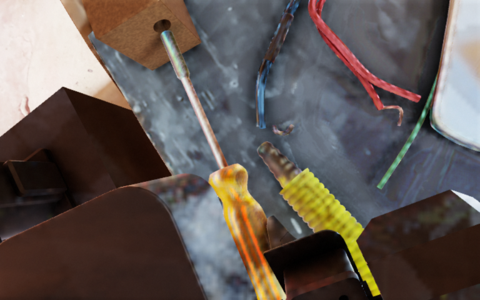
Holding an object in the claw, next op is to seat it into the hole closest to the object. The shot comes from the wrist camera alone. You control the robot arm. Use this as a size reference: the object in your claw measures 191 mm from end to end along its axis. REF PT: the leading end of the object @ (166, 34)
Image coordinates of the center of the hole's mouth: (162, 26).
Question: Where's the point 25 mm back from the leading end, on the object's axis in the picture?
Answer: (179, 66)

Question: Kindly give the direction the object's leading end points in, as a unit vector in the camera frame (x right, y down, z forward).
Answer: [-0.39, -0.91, 0.15]

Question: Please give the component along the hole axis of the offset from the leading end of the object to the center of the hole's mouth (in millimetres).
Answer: 1.9 mm

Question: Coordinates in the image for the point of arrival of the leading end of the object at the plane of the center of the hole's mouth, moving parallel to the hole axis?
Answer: (165, 31)

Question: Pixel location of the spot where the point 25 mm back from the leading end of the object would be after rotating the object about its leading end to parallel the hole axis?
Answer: (179, 66)

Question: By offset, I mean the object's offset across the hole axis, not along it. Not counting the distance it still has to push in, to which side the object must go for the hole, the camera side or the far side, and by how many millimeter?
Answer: To the camera side, 6.9 mm.

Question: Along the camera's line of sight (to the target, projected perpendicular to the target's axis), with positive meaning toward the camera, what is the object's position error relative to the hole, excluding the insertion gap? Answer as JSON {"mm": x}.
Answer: {"mm": -6.9}

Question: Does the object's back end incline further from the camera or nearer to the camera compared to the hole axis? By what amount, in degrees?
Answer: further, 1 degree

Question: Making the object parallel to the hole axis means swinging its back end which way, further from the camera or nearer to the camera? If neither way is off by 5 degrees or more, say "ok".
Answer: ok

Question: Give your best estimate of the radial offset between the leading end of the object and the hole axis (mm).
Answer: 6.9 mm
